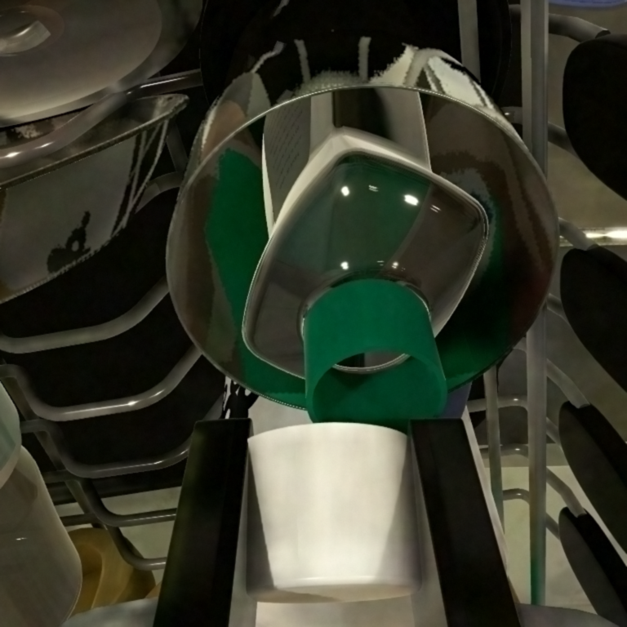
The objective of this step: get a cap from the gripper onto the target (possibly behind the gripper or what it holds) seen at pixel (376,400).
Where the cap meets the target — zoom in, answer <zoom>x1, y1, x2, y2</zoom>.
<zoom>100, 257, 470, 627</zoom>
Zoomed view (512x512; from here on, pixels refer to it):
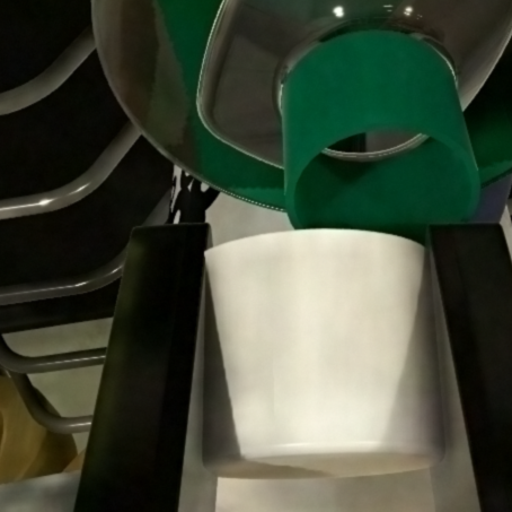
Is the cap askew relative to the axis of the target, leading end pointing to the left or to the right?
Right
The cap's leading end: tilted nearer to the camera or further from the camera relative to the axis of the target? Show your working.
If it were straight, the cap would be seen about 48° from end-on
It's seen about 74° from end-on
Its rear end leans 74 - 48 = 26° further from the camera, so its leading end points nearer to the camera
So: Nearer
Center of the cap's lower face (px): [311, 266]
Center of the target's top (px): [382, 198]
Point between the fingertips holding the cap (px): [313, 310]
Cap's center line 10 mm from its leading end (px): [315, 373]
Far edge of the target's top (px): [386, 265]
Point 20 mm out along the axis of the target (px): [405, 360]
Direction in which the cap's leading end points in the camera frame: [-0.04, -0.89, 0.45]
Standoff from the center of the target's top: 8.7 mm
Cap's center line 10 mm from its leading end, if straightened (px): [315, 352]
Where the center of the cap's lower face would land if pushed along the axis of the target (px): [307, 201]
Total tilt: 26 deg
